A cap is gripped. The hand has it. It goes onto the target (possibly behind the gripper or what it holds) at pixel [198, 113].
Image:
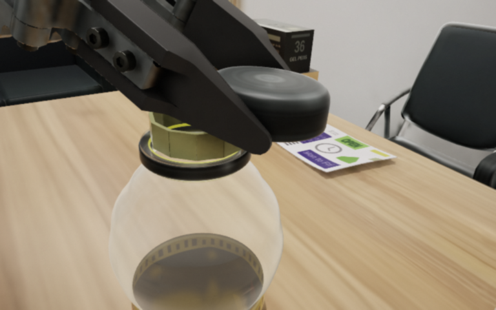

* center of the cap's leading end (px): (264, 117)
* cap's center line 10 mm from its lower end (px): (268, 88)
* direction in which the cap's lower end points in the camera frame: [-0.11, 0.90, 0.43]
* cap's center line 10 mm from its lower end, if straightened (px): (266, 88)
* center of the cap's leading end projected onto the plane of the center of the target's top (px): (263, 126)

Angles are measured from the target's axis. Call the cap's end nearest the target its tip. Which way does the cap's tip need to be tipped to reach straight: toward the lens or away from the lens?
Away from the lens, by 2°.

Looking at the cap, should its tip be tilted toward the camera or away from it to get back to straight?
away

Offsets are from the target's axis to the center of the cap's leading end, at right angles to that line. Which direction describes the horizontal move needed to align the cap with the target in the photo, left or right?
Left

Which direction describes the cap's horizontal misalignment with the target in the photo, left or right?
Right

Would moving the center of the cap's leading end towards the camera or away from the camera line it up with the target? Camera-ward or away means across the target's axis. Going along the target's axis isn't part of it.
away
